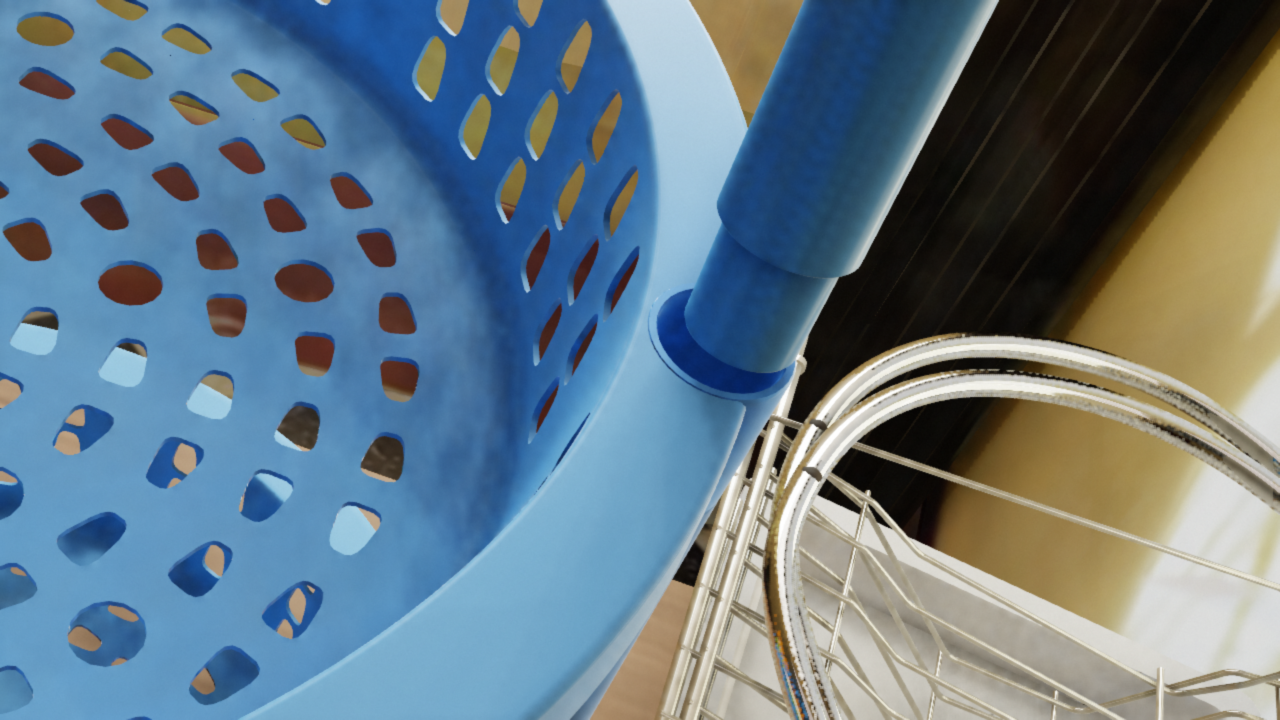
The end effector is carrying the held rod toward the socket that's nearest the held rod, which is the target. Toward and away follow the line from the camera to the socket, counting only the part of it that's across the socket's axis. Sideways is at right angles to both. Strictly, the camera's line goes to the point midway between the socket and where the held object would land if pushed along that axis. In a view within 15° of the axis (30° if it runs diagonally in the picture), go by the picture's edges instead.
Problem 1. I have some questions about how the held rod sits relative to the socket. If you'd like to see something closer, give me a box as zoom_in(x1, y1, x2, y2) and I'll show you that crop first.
zoom_in(510, 40, 1010, 540)
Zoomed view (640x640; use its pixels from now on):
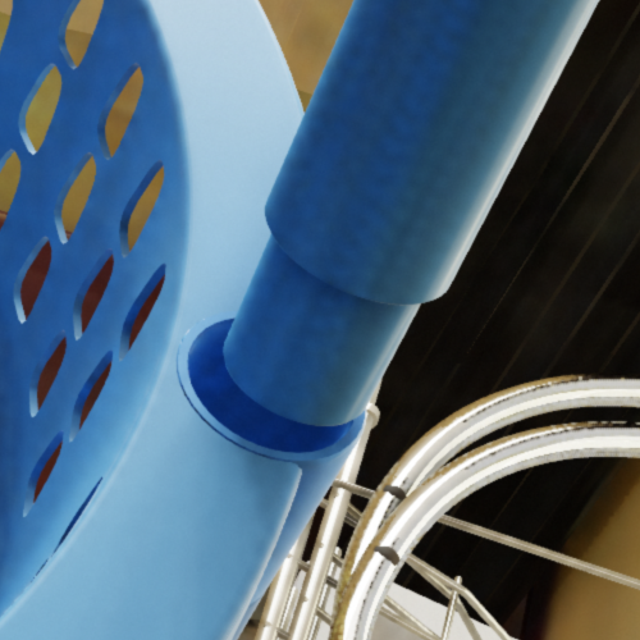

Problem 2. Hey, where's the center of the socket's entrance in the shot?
(272, 383)

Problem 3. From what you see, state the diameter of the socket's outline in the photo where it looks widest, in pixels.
175 px

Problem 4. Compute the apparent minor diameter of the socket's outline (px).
117 px

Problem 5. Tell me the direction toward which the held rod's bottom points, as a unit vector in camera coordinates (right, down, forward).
[-0.33, 0.76, 0.56]

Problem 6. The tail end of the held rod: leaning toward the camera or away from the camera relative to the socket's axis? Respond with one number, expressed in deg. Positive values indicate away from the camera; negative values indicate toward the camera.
10

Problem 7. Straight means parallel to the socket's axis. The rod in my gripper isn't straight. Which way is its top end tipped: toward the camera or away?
Away from the camera.

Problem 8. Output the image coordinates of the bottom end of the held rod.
(293, 377)

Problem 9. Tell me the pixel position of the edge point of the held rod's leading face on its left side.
(223, 343)

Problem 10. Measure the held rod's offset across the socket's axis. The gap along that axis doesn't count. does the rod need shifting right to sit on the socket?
no

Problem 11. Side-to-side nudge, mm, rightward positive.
-1.8 mm

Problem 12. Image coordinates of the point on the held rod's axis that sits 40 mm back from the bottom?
(442, 66)

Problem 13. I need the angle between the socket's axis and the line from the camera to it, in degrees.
48°

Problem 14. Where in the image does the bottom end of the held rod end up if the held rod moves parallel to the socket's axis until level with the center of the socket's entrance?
(287, 389)

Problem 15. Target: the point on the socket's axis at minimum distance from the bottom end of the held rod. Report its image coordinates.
(278, 371)
